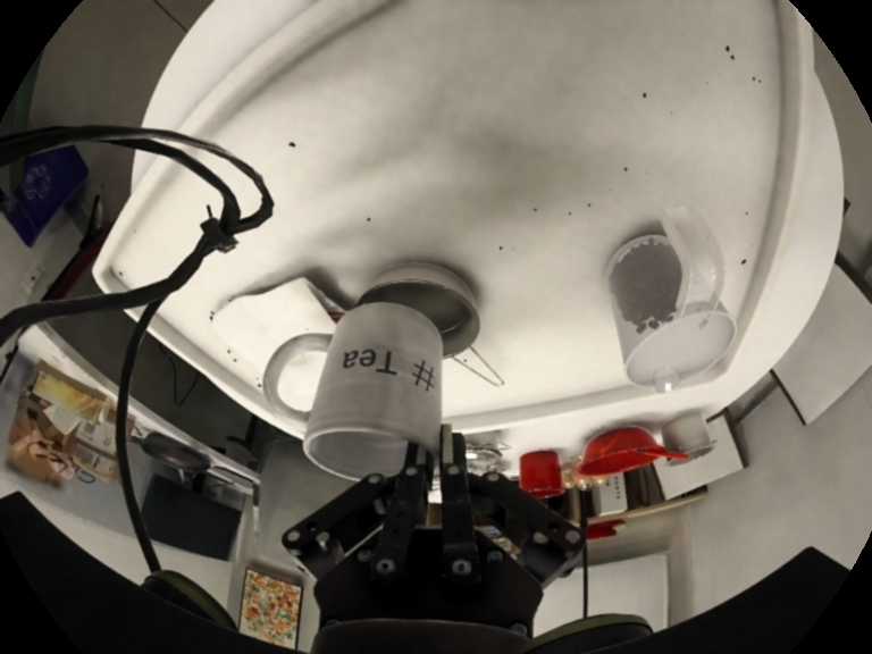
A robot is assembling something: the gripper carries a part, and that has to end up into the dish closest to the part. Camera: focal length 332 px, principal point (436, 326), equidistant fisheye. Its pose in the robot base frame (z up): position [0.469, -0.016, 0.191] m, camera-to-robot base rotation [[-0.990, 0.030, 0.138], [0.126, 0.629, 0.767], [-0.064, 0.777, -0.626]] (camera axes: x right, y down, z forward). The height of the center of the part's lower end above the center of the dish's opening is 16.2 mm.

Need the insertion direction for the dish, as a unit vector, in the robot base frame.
[0.00, 0.00, -1.00]
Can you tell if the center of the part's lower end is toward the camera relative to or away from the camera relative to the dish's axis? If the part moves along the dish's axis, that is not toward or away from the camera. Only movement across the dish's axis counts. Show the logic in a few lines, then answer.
Leading end at (387, 343), dish at (416, 327)
Gap along the axis ≈ 16.2 mm
Pushed straight in, it lands at (390, 326)
Its miss has a component of 3.3 px away from the camera
Scale that way ≈ 0.8 px/mm
Offset = 3.3 / 0.8 = 4.1 mm
Final answer: away
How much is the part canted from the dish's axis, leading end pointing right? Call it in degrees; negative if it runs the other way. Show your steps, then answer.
Leading end at (387, 343)
50 mm back along its center line: (379, 398)
If it were straight, that would be at (377, 403)
The difference has a component of 2.2 px right
At about 1.51 px/mm, that's 2.2 / 1.51 = 1.5 mm
Its back end leans asin(1.5 / 50) = 2° that way, so its leading end points left
Final answer: -2
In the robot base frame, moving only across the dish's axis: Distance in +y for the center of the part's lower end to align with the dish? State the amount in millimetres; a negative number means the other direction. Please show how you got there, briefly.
Move right ≈ 19.3 mm, along [-0.95, 0.30, 0.00]
Move away from the camera ≈ -4.2 mm, along [0.30, 0.95, 0.00]
y: 19.3 × 0.3 + -4.2 × 0.95 = 1.8 mm
Final answer: +1.8
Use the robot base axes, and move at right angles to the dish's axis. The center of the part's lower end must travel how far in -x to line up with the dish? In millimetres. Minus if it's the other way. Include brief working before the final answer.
Move right ≈ 19.3 mm, along [-0.95, 0.30, 0.00]
Move away from the camera ≈ -4.2 mm, along [0.30, 0.95, 0.00]
x: 19.3 × -0.95 + -4.2 × 0.3 = -19.6 mm
Final answer: +19.6
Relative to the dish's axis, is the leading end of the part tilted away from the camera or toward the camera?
away
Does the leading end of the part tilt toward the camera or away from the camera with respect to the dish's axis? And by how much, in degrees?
8° away
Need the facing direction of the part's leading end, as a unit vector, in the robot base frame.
[0.07, 0.12, -0.99]
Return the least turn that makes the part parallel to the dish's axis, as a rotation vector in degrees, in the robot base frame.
[-7, 4, 0]
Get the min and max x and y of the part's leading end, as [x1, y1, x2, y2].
[335, 301, 441, 376]
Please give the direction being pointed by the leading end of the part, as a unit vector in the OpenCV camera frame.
[0.01, -0.69, 0.72]
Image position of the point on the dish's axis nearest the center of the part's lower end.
(413, 344)
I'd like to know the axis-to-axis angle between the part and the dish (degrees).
8
